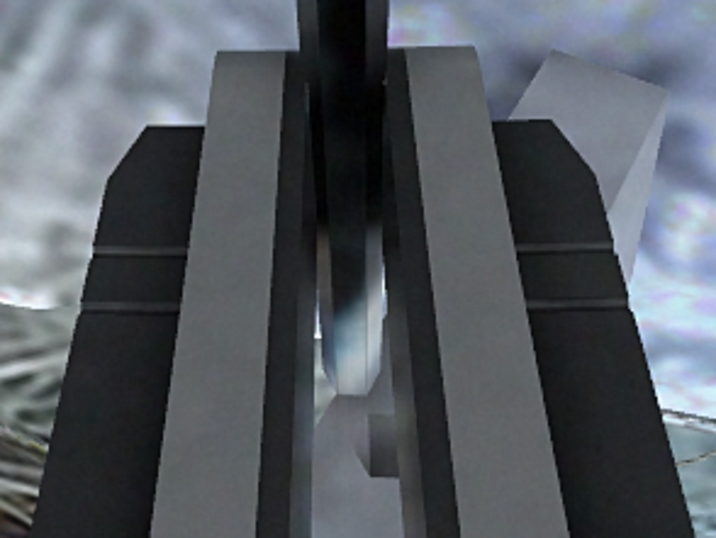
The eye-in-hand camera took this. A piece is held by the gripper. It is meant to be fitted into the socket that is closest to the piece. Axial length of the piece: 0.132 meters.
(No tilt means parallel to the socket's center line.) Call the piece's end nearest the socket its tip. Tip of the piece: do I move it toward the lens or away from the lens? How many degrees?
Toward the lens, 10°
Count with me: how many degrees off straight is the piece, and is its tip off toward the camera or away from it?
10 degrees, away from the camera.
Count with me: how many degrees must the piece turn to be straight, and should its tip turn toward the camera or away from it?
10 degrees, toward the camera.
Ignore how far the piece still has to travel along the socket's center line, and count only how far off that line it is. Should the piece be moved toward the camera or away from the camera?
toward the camera
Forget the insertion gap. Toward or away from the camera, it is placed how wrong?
Too far away from the camera
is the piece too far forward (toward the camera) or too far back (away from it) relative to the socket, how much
too far back, 7.3 mm
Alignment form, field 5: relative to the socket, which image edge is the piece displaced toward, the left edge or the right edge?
Left edge
